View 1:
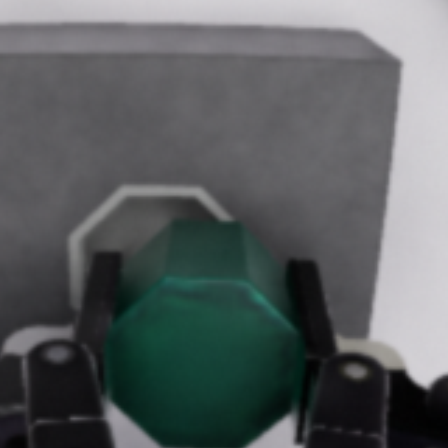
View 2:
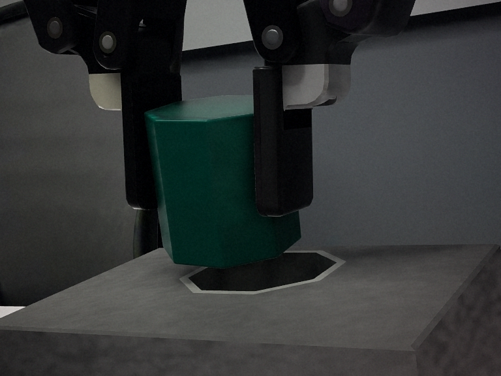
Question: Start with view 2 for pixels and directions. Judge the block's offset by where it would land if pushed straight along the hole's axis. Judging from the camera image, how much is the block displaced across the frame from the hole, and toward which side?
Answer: 7.4 mm toward the left
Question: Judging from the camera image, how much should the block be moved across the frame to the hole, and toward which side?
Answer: 7.4 mm toward the right
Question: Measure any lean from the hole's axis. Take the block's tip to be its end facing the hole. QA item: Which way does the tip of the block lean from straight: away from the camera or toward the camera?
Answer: The tip leans 7.5° away from the camera.
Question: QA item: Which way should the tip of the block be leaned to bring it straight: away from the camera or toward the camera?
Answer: The tip should be leaned 7.5° toward the camera.
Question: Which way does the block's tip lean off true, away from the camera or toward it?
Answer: Away
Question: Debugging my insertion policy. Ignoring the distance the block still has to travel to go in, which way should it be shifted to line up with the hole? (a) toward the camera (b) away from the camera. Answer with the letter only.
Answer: a
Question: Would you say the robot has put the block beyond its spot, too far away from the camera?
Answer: Yes
